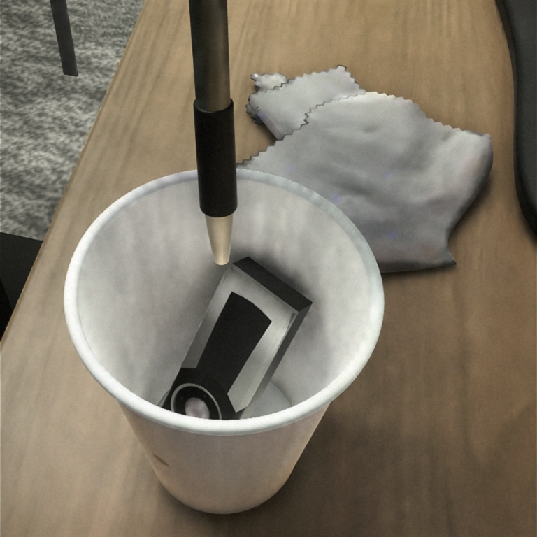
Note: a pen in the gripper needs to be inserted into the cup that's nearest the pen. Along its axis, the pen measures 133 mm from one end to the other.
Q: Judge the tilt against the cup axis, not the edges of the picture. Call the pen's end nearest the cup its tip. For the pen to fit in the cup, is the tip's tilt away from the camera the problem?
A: No
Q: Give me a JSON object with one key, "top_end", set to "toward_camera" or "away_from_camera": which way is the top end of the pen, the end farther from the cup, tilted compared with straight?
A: {"top_end": "away_from_camera"}
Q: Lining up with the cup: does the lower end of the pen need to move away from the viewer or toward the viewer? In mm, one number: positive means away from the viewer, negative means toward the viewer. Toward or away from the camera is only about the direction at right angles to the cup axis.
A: 0.6
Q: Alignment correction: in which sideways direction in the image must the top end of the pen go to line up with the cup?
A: Right
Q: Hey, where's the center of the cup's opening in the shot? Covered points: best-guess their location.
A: (225, 282)
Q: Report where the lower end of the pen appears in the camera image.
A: (221, 259)
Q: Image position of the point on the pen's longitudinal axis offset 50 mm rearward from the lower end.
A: (213, 96)
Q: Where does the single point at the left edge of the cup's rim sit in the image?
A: (75, 281)
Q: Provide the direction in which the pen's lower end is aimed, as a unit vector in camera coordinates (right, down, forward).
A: [0.00, 0.72, 0.69]
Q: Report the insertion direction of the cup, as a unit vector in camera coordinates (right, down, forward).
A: [-0.05, 0.58, 0.81]
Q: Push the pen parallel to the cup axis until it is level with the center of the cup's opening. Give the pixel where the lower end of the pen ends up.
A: (221, 284)
